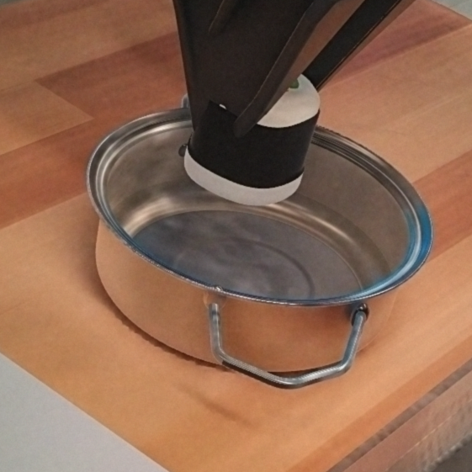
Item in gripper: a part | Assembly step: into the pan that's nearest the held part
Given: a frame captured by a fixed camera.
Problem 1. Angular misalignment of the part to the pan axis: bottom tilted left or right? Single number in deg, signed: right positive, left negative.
-3.0

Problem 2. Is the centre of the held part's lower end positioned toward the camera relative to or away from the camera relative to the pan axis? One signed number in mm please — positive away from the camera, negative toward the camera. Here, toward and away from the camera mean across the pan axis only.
4.8

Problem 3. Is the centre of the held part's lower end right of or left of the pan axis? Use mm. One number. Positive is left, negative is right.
7.4

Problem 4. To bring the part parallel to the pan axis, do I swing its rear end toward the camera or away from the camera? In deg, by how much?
away, 0.2°

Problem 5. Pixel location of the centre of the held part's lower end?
[241, 172]

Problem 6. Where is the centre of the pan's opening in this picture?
[262, 196]

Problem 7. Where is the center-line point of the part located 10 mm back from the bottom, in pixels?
[249, 143]

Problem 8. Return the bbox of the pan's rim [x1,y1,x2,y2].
[91, 108, 428, 301]

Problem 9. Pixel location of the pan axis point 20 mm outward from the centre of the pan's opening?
[276, 135]

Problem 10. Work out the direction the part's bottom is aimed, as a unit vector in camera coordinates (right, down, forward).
[-0.25, 0.80, 0.54]

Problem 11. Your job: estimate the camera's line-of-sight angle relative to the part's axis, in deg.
58.6°

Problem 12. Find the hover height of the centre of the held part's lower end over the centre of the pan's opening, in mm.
3.0 mm

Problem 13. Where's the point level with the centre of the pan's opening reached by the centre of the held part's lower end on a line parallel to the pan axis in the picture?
[239, 181]

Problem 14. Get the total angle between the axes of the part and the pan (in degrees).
3.0°
